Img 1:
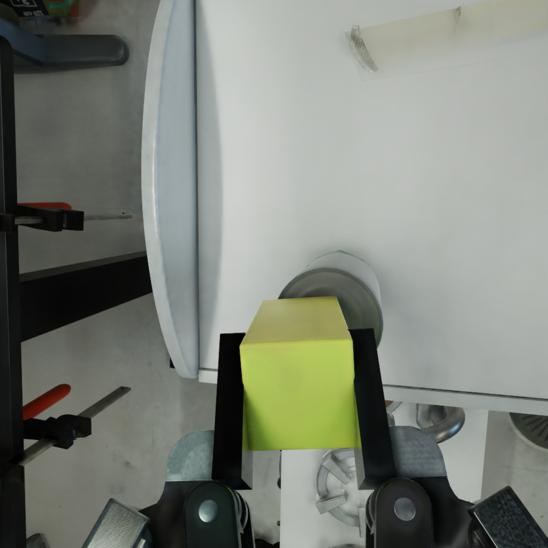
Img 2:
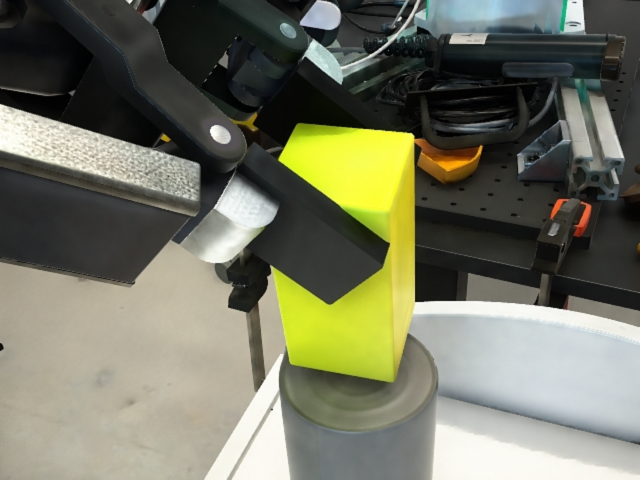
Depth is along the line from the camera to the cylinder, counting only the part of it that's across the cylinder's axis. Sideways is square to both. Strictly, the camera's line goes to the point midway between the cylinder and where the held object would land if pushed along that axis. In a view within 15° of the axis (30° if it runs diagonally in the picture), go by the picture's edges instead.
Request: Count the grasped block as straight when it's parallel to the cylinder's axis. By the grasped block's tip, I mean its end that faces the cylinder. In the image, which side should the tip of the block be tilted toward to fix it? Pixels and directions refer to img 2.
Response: Left
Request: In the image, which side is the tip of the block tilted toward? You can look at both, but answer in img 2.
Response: Right
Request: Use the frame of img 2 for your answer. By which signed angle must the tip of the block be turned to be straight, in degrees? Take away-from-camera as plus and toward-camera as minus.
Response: -8°
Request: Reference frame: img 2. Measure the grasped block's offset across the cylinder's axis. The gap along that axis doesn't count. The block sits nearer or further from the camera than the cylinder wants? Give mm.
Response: Further, 9.7 mm.
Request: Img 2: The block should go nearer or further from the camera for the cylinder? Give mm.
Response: Nearer, 9.7 mm.
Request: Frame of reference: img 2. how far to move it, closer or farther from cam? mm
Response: closer, 9.7 mm
